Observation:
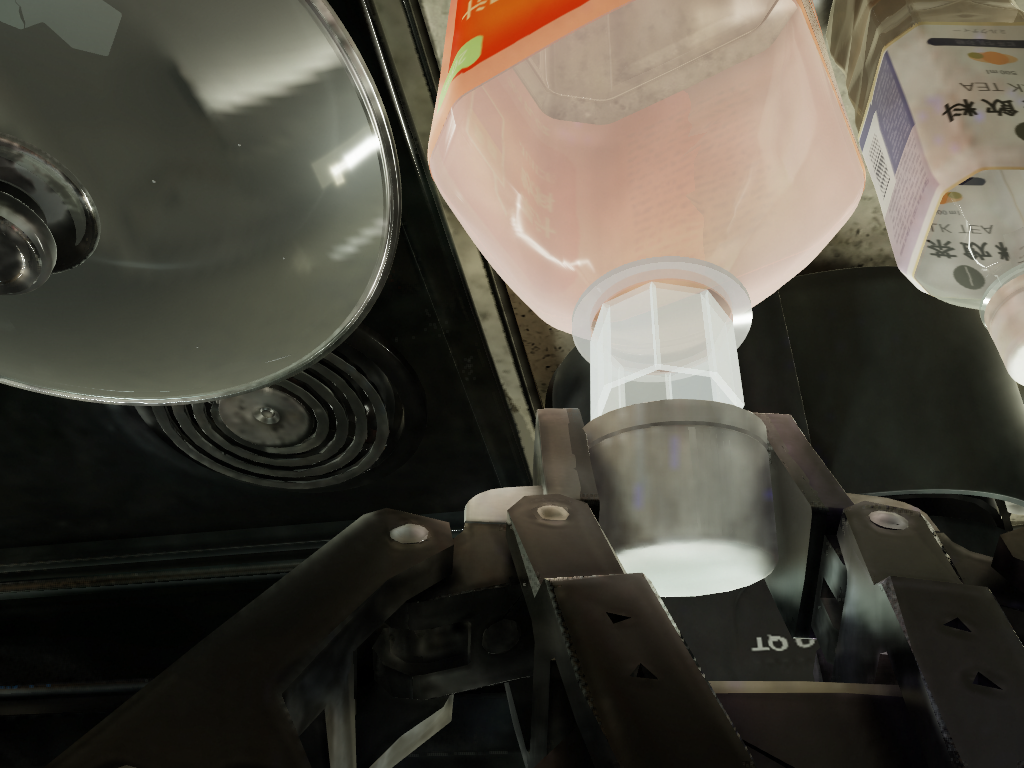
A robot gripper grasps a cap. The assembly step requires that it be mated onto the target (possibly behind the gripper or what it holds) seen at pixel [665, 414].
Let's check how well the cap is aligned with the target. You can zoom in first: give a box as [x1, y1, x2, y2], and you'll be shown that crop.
[520, 270, 920, 670]
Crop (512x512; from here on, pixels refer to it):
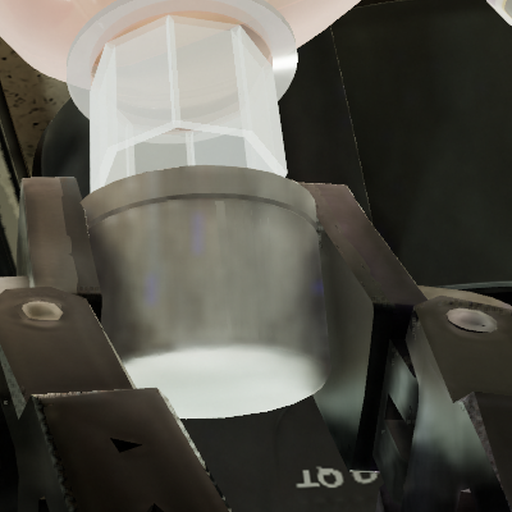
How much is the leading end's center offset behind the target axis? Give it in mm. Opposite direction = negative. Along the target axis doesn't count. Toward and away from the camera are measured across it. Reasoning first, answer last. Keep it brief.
Leading end at (190, 215), target at (186, 185)
Gap along the axis ≈ 6.7 mm
Pushed straight on, it lands at (187, 175)
Its miss has a component of 9.0 px toward the viewer
Scale that way ≈ 4.64 px/mm
Offset = 9.0 / 4.64 = 1.9 mm
Answer: -1.9
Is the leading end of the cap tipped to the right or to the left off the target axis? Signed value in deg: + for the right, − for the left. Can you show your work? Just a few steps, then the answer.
Leading end at (190, 215)
20 mm back along its center line: (203, 361)
If it were straight, that would be at (201, 346)
The difference has a component of 0.6 px to the right
At about 8.26 px/mm, that's 0.6 / 8.26 = 0.1 mm
Its back end leans asin(0.1 / 20) = 0° that way
Answer: 0
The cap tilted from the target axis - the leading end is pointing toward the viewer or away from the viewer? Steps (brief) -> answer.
If it were straight, the cap would be seen about 53° from end-on
It's seen about 65° from end-on
Its back end leans 65 - 53 = 12° away from the viewer, so its leading end points toward the viewer
Answer: toward
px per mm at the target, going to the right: 7.4
